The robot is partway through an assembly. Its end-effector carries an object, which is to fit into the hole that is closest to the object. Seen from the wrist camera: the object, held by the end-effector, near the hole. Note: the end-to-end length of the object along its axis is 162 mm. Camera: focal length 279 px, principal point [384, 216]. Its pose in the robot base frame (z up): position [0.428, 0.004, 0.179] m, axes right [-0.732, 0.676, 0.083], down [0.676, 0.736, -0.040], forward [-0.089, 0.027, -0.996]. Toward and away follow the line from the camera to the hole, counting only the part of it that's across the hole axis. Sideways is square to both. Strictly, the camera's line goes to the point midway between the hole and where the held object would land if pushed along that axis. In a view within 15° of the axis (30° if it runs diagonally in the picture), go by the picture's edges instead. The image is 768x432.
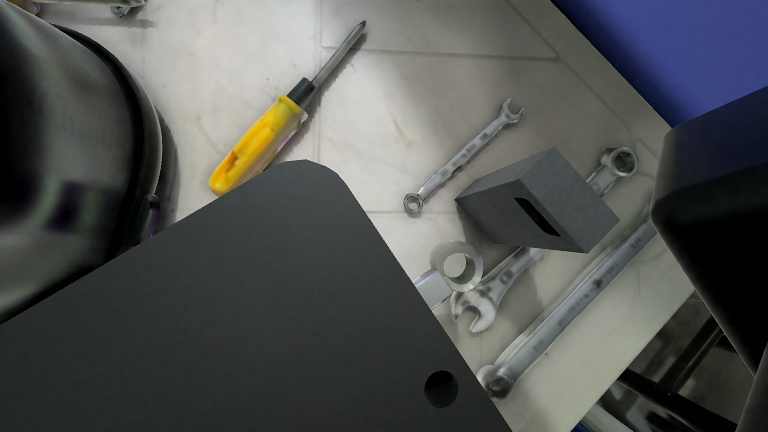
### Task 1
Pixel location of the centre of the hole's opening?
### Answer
[536, 216]

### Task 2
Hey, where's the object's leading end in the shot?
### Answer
[476, 251]

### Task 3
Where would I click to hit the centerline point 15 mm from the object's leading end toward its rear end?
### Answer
[450, 269]

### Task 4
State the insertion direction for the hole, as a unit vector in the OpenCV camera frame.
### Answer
[0.73, -0.68, 0.09]

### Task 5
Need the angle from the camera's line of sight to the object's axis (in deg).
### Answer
75

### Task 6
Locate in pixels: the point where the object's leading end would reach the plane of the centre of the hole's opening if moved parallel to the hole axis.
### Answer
[523, 205]

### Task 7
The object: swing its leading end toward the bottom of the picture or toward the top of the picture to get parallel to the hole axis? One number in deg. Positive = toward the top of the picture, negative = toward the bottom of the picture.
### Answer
9

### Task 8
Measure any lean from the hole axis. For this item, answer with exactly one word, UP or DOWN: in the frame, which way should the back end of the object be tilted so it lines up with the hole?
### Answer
DOWN

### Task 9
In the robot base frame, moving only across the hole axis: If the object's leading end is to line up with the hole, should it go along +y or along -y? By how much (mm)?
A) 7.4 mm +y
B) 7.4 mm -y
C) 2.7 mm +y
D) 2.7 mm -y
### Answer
A

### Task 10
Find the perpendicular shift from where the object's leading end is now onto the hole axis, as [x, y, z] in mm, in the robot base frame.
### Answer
[0.0, 7.4, 1.5]

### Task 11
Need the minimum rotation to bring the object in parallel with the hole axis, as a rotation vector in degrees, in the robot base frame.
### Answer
[0, -1, 9]

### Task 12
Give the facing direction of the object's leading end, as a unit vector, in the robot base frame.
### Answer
[-0.99, 0.15, 0.02]

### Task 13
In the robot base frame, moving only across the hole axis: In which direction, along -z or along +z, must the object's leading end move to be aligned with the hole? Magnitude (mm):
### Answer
1.5 mm +z

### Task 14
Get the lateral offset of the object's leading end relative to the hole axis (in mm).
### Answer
7.5
